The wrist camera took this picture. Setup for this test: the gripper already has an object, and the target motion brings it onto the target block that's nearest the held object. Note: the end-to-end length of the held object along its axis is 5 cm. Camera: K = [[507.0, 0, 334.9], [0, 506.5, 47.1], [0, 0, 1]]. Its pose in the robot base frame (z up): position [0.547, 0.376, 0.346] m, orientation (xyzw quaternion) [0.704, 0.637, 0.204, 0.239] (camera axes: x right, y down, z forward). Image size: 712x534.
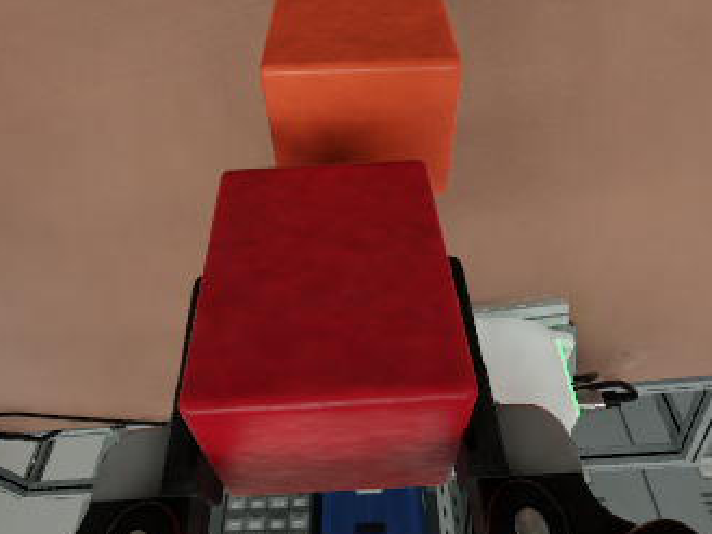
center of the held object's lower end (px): (328, 222)
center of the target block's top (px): (362, 140)
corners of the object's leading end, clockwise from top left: (220, 166), (425, 155), (414, 267), (249, 276)
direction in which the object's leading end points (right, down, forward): [-0.03, -0.59, 0.80]
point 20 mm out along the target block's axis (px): (364, 202)
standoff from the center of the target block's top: 0.0154 m
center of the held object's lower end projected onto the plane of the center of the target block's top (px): (329, 175)
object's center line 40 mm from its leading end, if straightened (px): (322, 397)

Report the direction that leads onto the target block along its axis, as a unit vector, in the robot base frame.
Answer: [0.00, 0.00, -1.00]

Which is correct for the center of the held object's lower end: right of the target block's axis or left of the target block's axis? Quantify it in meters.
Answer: left, 0.0089 m

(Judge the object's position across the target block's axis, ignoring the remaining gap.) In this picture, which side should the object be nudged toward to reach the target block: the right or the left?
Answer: It should be nudged toward the right.

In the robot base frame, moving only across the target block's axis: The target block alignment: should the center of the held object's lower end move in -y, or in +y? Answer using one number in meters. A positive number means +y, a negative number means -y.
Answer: 0.0103

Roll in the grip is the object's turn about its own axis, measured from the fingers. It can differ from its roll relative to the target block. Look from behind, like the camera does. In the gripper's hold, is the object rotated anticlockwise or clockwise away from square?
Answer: It's rotated clockwise by 2 degrees.

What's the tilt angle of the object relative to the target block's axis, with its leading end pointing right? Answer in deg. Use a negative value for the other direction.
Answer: -3

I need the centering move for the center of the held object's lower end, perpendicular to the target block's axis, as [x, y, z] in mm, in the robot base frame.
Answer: [-14.0, 10.3, 0.0]

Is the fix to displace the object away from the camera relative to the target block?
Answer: No

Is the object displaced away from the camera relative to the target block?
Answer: Yes
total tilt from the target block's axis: 3°
